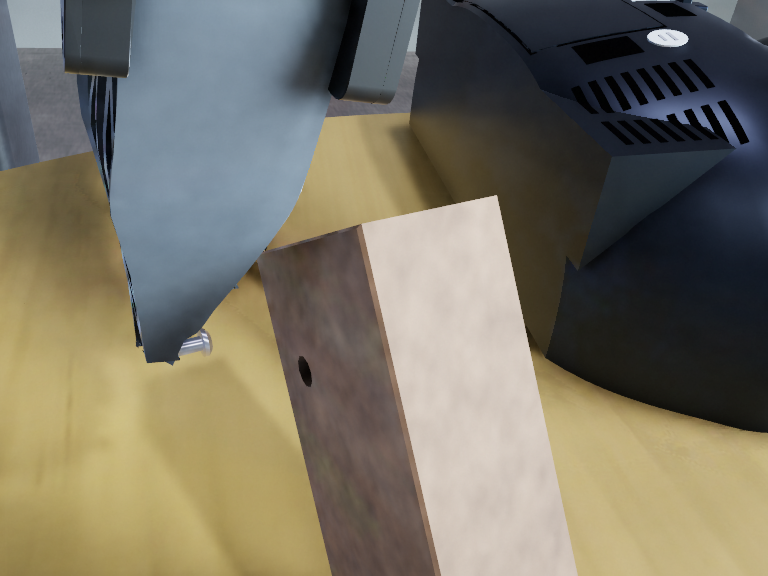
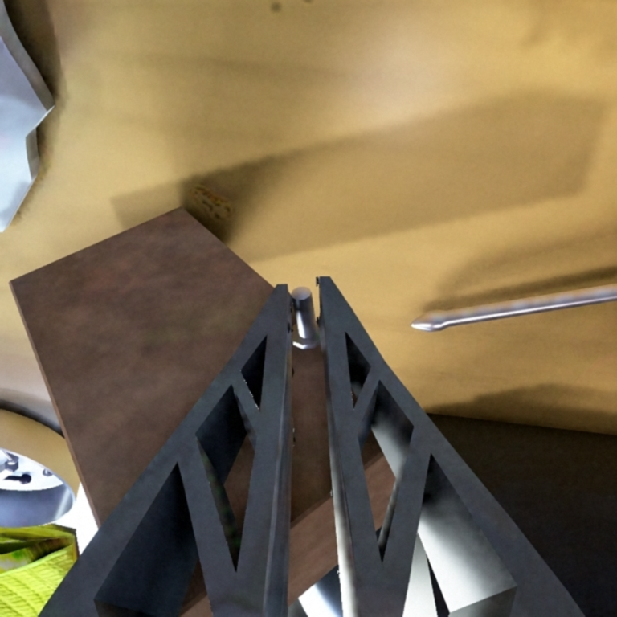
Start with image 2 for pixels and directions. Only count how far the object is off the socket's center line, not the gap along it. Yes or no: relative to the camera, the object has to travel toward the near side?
No

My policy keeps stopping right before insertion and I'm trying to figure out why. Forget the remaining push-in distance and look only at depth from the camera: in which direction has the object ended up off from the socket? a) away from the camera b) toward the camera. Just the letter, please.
b

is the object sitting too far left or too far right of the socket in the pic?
too far right

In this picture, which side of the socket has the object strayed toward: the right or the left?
It has strayed toward the right.
